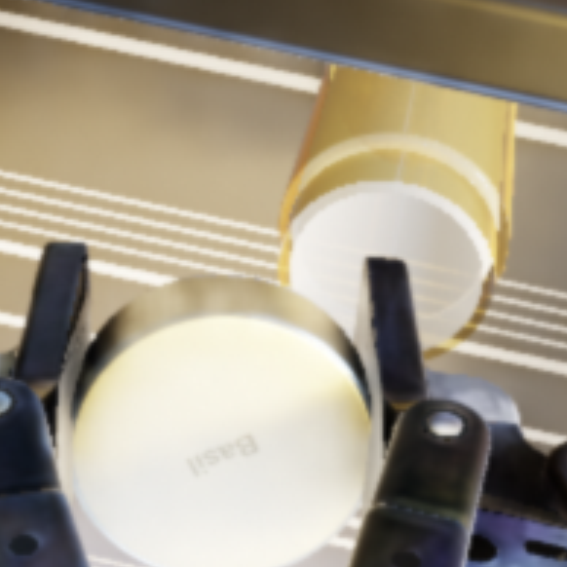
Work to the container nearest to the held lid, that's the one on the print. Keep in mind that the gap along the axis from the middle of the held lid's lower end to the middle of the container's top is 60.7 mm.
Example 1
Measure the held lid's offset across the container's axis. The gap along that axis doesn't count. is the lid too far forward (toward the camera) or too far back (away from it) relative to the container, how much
too far forward, 2.4 mm
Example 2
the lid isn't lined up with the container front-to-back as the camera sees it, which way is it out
forward, toward the camera
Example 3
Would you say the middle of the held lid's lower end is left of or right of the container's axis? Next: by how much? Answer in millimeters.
left, 20.7 mm
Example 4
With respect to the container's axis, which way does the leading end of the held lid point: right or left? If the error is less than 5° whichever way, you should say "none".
left
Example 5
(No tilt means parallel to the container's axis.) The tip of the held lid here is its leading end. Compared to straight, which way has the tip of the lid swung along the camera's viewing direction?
Away from the camera
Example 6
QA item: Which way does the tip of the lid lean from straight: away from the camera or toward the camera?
The tip leans 12.1° away from the camera.
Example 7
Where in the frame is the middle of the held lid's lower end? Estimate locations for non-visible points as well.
(221, 409)
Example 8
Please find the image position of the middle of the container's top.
(391, 244)
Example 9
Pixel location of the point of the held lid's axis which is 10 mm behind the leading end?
(222, 443)
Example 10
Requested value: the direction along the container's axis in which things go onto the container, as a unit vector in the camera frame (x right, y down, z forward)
[0.15, -0.60, 0.78]
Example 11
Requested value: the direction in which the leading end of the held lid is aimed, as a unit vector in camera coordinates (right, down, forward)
[-0.05, -0.46, 0.89]
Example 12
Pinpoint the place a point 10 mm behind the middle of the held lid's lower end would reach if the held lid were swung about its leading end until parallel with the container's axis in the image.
(208, 452)
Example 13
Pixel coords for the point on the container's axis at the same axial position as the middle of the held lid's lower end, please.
(353, 454)
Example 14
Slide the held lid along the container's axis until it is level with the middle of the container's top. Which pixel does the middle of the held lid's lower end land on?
(285, 206)
